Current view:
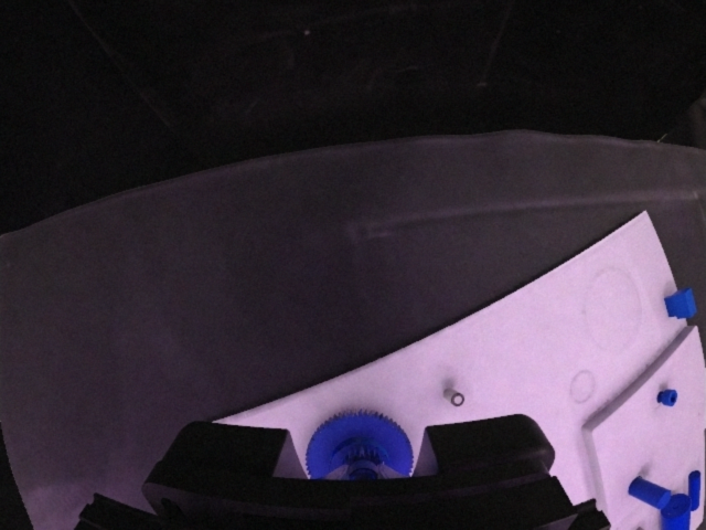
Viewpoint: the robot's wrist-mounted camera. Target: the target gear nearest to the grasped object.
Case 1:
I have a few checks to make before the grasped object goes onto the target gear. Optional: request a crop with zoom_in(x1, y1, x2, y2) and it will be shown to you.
zoom_in(270, 390, 410, 530)
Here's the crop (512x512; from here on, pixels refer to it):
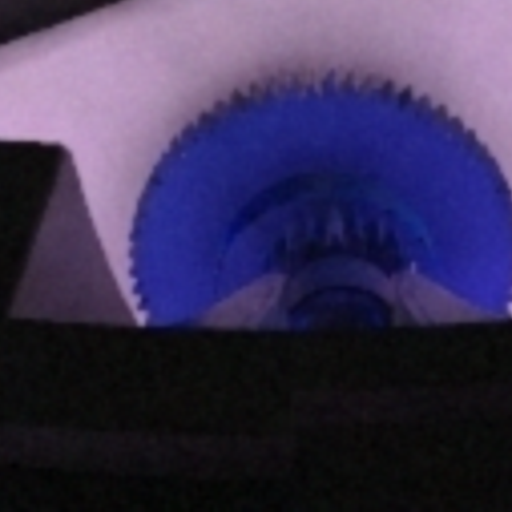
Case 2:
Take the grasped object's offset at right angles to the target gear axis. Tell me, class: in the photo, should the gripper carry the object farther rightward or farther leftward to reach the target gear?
It should carry it farther leftward.
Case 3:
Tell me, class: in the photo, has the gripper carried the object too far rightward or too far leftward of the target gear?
It has carried it too far rightward.
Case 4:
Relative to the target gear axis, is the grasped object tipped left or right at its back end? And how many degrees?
1° right
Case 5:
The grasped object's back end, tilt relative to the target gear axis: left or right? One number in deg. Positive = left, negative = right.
-1
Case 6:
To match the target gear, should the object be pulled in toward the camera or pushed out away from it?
Pushed out
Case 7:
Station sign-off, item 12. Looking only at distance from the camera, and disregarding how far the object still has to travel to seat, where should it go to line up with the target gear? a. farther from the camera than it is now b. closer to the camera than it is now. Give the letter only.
a
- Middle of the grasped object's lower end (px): [338, 274]
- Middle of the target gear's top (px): [326, 293]
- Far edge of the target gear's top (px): [327, 386]
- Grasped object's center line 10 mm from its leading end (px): [339, 302]
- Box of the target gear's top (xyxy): [213, 193, 439, 386]
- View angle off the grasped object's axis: 25°
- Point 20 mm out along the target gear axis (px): [326, 351]
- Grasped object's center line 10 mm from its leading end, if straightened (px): [338, 301]
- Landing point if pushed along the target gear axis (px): [337, 270]
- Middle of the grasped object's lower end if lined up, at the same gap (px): [326, 297]
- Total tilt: 2°
